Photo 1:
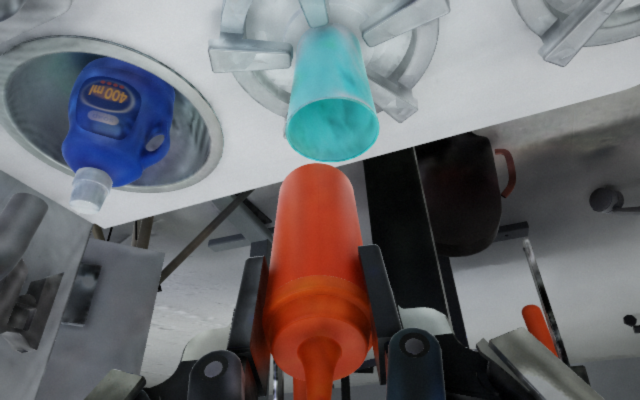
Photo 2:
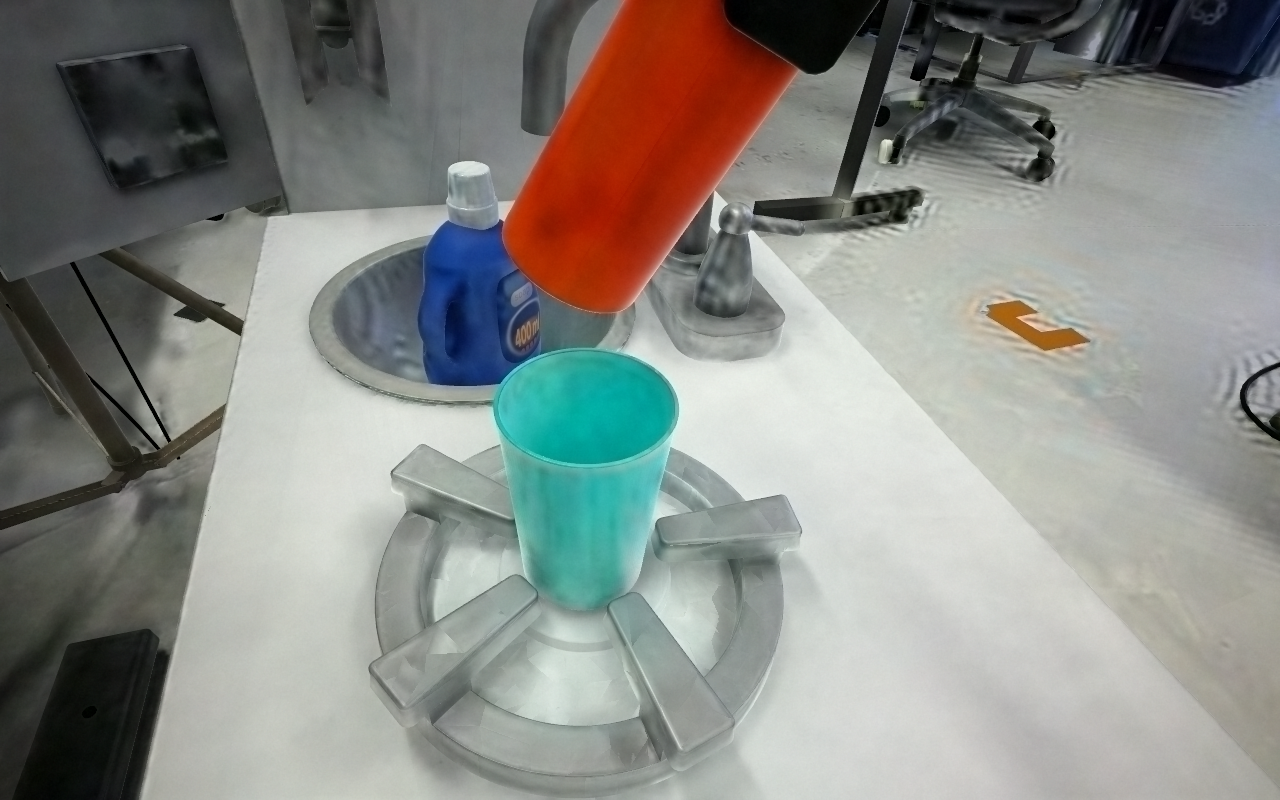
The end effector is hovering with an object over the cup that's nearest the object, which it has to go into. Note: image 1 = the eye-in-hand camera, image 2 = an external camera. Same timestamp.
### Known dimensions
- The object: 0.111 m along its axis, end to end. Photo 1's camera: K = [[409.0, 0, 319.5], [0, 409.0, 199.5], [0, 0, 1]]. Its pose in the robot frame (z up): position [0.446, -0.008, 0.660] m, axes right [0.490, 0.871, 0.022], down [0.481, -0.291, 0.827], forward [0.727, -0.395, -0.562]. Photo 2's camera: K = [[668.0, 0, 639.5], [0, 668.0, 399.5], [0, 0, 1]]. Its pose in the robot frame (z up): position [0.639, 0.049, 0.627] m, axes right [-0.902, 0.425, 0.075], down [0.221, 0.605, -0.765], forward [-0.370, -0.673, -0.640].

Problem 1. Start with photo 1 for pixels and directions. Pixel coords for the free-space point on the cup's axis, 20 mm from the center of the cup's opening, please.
(334, 162)
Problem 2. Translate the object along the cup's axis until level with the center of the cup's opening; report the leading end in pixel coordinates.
(315, 141)
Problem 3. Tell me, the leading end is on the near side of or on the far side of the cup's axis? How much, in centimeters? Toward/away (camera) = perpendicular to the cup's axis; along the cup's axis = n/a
0.6 cm to the far side
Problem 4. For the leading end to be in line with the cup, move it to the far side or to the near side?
near side
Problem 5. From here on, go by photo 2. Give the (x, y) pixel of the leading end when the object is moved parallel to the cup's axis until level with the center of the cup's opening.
(568, 378)
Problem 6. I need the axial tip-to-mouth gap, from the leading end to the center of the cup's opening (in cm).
3.5
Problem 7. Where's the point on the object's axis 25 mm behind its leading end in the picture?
(620, 177)
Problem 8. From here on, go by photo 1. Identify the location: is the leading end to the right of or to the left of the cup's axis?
left
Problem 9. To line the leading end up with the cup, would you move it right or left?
right
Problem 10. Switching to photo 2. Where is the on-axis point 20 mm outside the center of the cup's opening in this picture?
(589, 339)
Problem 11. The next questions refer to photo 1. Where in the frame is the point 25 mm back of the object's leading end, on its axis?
(317, 223)
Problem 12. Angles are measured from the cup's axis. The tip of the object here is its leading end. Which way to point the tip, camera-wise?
Toward the camera.
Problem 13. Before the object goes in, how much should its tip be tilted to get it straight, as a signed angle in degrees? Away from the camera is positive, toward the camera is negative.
-26°
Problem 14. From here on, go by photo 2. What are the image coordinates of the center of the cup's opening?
(587, 401)
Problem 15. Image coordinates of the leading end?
(569, 263)
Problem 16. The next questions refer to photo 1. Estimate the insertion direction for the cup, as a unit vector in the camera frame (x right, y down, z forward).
[-0.02, -0.83, 0.56]
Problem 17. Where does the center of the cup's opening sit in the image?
(332, 132)
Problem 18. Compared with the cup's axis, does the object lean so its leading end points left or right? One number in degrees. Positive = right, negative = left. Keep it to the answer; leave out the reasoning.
-1
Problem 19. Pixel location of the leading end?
(316, 195)
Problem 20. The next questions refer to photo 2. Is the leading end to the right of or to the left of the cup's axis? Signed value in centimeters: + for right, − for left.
-0.5
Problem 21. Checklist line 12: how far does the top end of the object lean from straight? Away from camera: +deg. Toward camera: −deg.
-4°
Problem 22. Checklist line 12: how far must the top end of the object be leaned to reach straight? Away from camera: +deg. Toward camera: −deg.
4°
